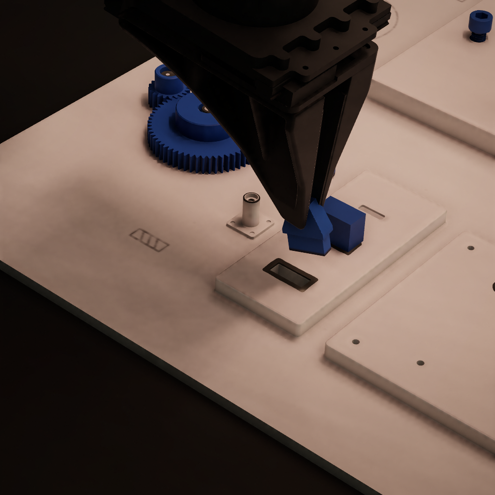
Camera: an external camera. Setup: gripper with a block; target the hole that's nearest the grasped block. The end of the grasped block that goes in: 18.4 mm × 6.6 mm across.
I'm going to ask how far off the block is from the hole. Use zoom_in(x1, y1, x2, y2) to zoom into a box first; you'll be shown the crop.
zoom_in(250, 170, 380, 300)
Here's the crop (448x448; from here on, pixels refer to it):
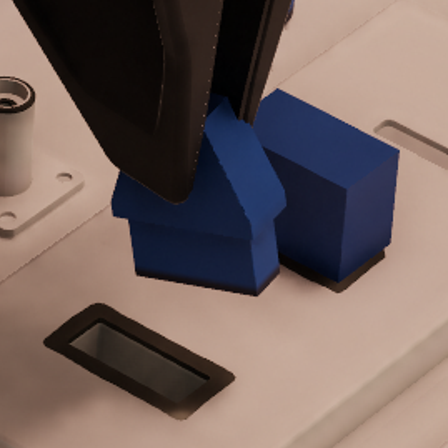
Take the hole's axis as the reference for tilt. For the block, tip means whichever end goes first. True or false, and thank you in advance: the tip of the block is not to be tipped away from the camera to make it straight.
False
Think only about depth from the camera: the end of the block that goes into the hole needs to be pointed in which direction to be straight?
Away from the camera
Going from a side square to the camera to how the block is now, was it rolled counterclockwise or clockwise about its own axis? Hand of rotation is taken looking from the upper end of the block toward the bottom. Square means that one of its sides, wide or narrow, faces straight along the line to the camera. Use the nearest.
Clockwise
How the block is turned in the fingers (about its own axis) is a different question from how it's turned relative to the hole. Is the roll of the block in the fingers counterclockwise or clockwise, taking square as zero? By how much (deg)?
10.5° counterclockwise
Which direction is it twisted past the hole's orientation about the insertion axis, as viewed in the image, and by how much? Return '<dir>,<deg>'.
counterclockwise,10.4
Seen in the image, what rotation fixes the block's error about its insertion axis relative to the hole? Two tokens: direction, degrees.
clockwise 10.4
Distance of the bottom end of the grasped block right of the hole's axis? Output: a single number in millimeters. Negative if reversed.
8.5
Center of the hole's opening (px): [138, 359]
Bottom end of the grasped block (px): [207, 274]
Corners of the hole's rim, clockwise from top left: [64, 341], [99, 316], [212, 377], [177, 404]
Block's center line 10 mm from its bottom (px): [198, 208]
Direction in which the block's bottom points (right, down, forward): [0.14, 0.86, 0.50]
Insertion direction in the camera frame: [-0.03, 0.79, 0.62]
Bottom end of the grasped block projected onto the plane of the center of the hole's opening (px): [201, 363]
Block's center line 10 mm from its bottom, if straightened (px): [212, 214]
